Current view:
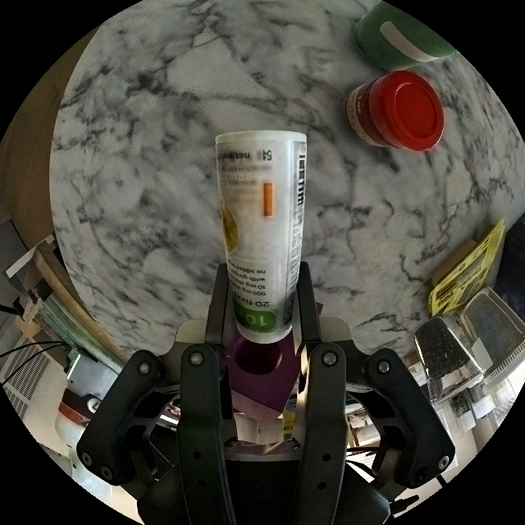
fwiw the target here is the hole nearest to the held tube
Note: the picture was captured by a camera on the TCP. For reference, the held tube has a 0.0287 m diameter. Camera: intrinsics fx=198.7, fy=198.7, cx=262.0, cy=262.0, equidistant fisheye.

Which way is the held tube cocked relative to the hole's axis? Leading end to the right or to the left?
right
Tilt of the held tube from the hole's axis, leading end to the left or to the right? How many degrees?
right, 10 degrees
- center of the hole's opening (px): (257, 352)
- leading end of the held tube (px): (264, 320)
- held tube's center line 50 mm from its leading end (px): (262, 226)
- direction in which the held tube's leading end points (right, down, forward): [0.02, 0.84, 0.54]
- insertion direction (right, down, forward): [-0.15, 0.83, 0.54]
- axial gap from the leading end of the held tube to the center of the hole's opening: 32 mm
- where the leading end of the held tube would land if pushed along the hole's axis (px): (256, 352)
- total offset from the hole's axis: 1 mm
